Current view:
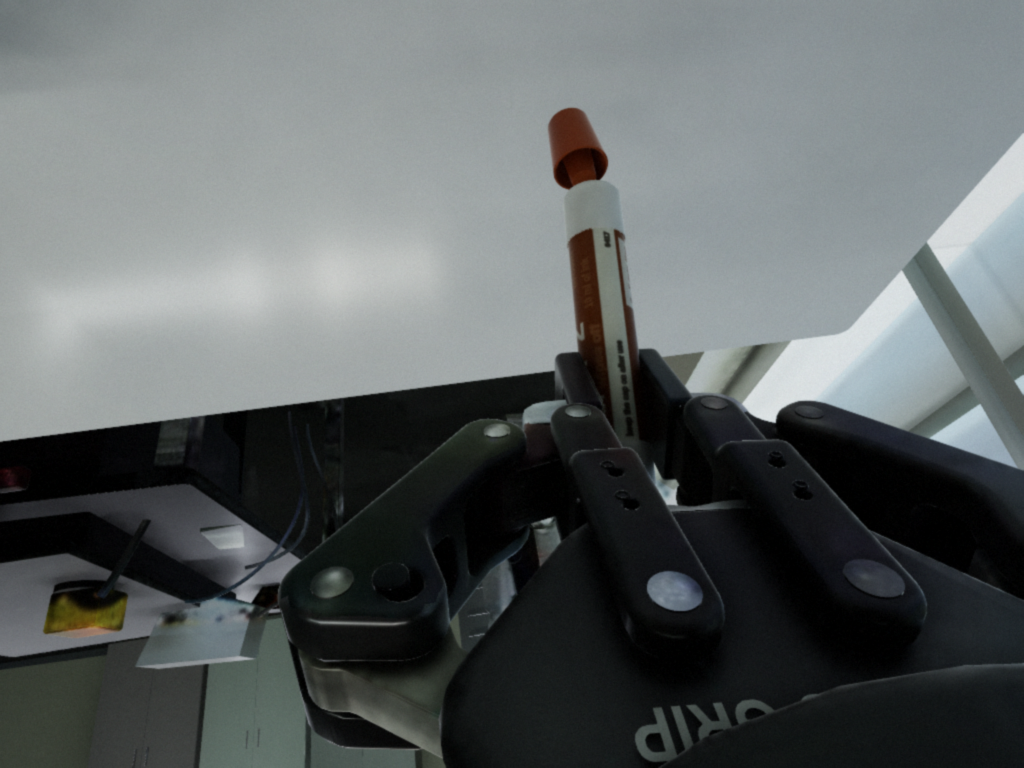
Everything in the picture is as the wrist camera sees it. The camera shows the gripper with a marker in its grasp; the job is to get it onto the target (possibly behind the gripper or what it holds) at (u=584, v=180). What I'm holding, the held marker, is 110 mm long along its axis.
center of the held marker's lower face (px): (591, 197)
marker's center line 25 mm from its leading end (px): (598, 267)
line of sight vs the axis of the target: 44 degrees
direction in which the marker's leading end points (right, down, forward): [-0.05, -0.94, 0.33]
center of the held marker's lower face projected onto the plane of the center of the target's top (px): (580, 162)
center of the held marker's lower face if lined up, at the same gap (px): (594, 214)

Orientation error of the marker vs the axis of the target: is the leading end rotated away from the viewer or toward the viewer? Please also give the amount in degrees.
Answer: toward, 8 degrees

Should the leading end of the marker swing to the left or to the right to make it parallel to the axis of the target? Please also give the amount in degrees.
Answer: left, 8 degrees

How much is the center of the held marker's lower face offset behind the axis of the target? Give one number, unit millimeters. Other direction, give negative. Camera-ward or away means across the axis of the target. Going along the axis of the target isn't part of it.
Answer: -7.9

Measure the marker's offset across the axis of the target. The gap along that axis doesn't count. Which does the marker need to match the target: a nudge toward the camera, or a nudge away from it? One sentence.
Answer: It needs a nudge away from the camera.
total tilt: 11 degrees
